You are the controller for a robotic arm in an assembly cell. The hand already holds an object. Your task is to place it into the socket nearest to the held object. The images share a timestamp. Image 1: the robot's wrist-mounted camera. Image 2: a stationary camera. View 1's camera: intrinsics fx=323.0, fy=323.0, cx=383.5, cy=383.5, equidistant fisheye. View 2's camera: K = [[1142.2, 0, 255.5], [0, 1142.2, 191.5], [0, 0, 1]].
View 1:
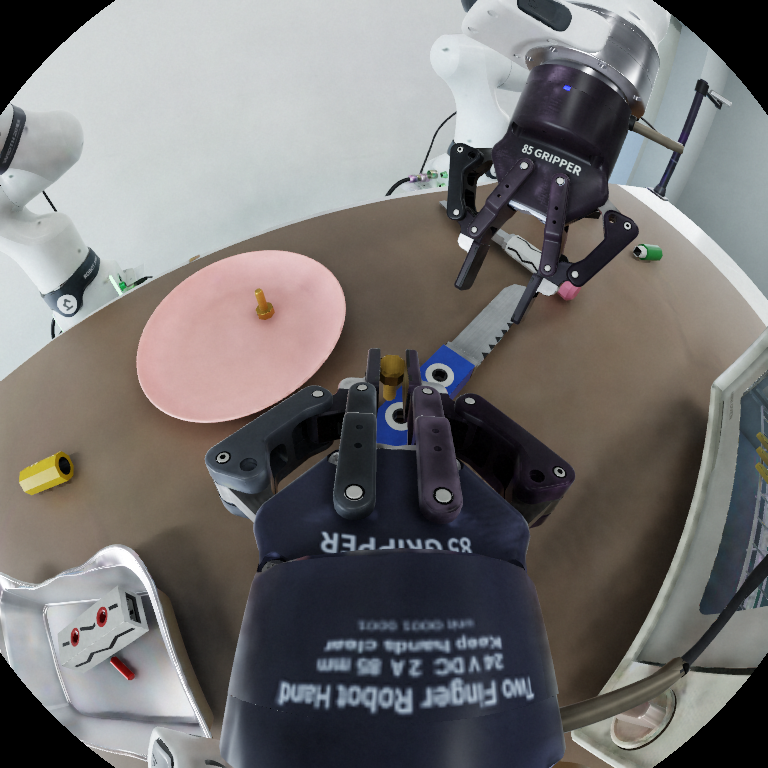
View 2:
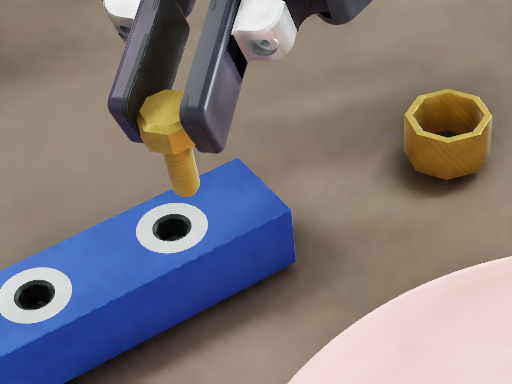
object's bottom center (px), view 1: [389, 396]
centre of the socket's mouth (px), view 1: [400, 415]
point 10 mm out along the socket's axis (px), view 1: [401, 408]
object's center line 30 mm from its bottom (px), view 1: [392, 365]
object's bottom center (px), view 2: [186, 189]
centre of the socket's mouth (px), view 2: [172, 227]
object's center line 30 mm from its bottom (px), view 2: [166, 109]
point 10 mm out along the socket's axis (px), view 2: [167, 202]
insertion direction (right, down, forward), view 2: [0.08, 0.74, 0.67]
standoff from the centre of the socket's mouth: 19.4 mm
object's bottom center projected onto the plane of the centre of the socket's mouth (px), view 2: [195, 239]
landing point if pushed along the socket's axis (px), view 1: [388, 411]
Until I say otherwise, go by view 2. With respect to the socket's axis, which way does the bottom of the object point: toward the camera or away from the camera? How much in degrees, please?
away, 4°
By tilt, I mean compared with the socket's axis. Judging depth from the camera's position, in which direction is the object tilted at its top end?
Toward the camera's position
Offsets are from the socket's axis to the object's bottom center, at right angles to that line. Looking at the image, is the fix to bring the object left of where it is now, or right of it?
The fix is to bring it left.
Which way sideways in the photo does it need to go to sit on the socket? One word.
left
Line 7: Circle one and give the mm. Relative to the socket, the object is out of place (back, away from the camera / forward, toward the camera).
Forward, toward the camera, 6.6 mm
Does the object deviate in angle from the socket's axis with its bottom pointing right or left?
right
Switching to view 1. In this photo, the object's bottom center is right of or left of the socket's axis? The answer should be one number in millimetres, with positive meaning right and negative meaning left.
-8.6
